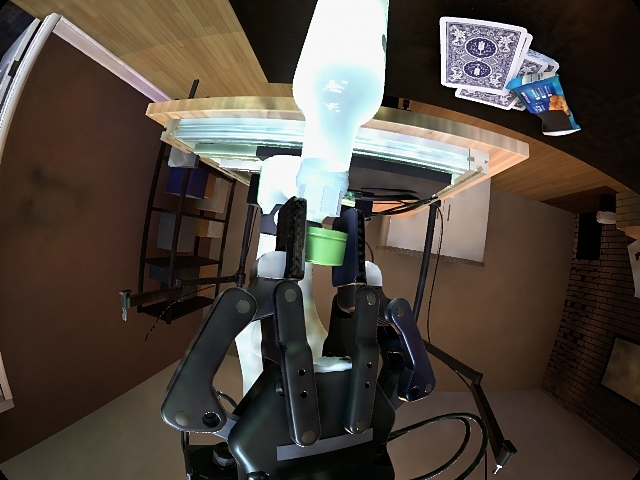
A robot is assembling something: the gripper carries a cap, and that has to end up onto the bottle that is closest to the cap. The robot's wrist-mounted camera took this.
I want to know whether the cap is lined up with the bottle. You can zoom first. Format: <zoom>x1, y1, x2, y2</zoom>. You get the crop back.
<zoom>290, 180, 400, 290</zoom>
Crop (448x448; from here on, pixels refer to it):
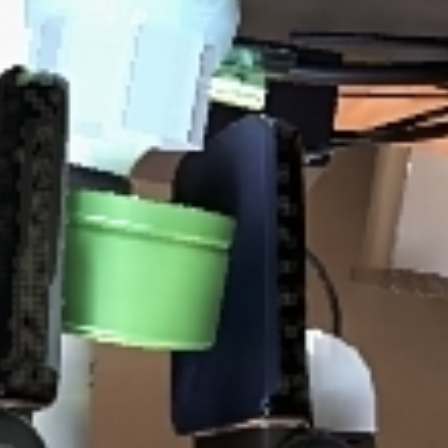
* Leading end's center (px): (123, 200)
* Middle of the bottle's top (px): (109, 133)
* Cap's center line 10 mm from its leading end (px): (109, 282)
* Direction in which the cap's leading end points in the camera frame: [0.16, -0.99, 0.00]
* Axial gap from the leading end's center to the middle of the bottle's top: 0.74 cm
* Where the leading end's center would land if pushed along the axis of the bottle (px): (133, 139)
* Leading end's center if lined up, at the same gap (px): (99, 195)

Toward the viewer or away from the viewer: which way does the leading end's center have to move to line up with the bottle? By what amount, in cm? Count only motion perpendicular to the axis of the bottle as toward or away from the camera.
Unclear from this view: somewhere between 1.50 cm toward and 0.80 cm away. A closer look or another angle would help.

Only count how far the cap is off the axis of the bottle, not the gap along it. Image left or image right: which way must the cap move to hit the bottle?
Image left

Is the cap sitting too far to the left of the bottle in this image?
No
